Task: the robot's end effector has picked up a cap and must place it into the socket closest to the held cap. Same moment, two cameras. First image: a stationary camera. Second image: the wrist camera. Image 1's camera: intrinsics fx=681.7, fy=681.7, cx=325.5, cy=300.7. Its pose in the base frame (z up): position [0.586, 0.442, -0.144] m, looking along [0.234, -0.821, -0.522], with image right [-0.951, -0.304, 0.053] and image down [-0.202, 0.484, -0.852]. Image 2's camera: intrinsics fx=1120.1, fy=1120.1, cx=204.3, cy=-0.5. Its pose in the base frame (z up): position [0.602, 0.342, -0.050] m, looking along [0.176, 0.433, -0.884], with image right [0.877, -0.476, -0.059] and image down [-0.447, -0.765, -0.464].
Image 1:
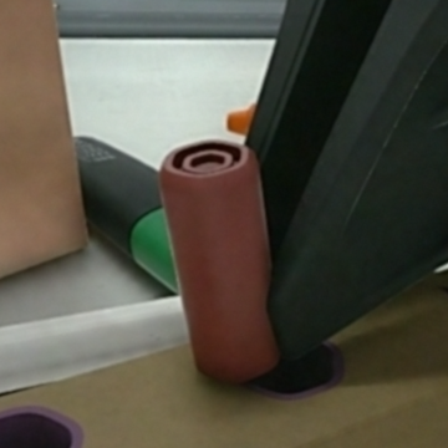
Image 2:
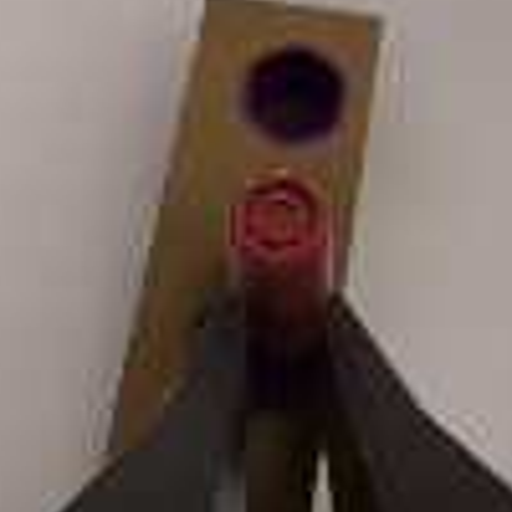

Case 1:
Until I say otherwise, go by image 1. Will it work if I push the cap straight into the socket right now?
No. Swing the cap's back end 5.8 deg right and 5.4 deg to the far side, pivoting on its lower end. Move the cap 7.1 mm right. Then slide it straight in.
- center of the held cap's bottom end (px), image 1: [238, 354]
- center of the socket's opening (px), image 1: [287, 362]
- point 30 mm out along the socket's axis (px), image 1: [293, 163]
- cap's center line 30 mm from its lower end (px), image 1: [207, 161]
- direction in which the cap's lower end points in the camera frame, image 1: [0.04, 0.80, 0.61]
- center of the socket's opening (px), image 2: [247, 355]
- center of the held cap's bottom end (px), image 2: [282, 312]
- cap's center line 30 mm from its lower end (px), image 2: [279, 217]
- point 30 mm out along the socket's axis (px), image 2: [240, 304]
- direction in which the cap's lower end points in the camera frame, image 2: [0.07, 0.58, 0.81]
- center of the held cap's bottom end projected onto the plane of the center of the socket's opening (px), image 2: [282, 314]
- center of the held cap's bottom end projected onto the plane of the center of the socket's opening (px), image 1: [238, 360]
